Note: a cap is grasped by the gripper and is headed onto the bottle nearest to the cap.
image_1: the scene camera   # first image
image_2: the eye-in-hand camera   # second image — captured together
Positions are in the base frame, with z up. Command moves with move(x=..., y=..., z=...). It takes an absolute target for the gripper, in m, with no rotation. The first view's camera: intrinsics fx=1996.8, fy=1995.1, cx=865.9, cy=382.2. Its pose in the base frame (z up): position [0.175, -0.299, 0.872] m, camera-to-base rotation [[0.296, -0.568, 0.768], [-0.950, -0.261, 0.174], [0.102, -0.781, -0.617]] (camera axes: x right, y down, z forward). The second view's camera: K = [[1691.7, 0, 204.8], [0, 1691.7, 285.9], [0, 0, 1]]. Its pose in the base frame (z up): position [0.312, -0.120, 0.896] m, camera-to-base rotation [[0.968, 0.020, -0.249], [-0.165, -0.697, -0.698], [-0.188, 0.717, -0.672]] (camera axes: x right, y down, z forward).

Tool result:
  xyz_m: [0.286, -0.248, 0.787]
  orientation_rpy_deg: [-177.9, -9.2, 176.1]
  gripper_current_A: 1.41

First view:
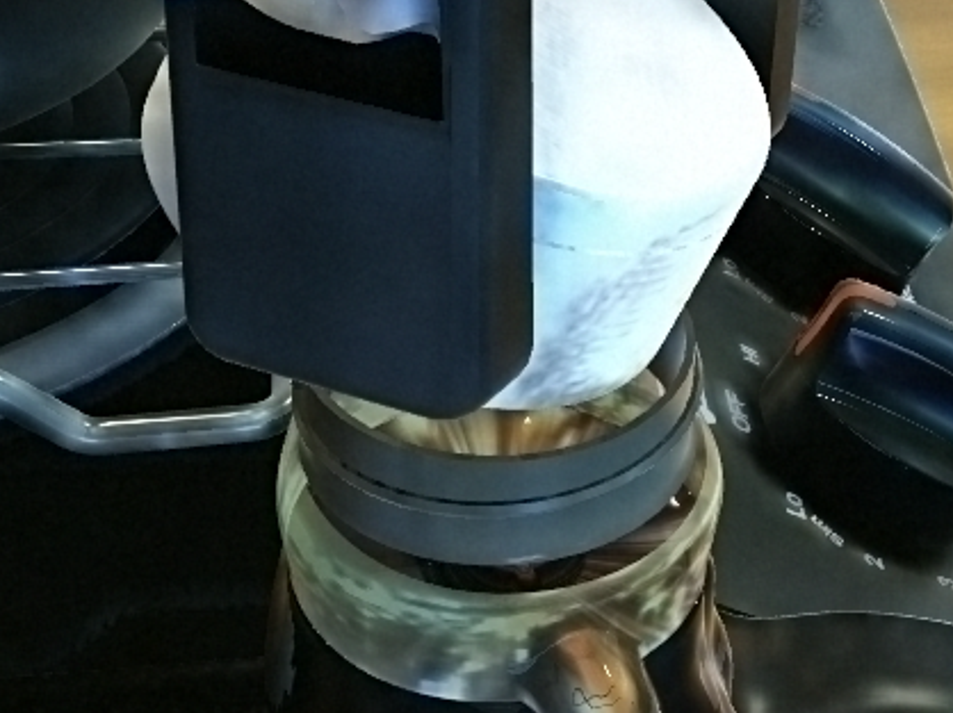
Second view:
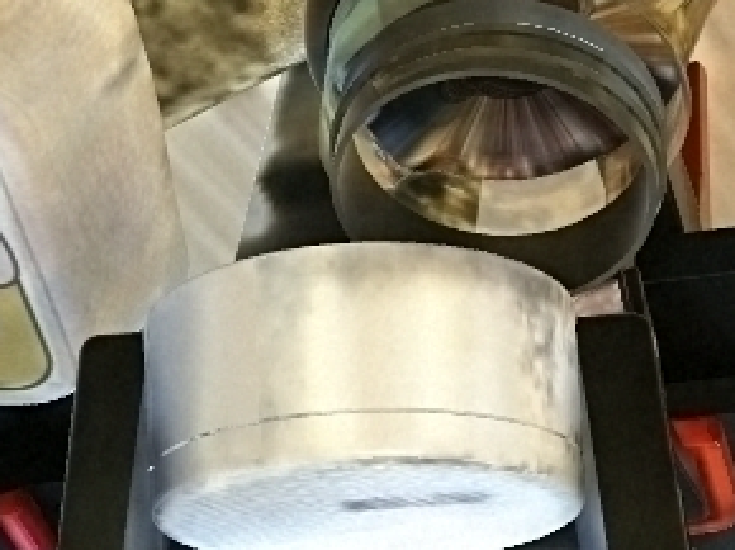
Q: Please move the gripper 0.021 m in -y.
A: move(x=0.286, y=-0.269, z=0.787)

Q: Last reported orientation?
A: [-177.9, -9.2, 176.1]

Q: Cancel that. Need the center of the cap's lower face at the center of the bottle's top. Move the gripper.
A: move(x=0.297, y=-0.249, z=0.768)
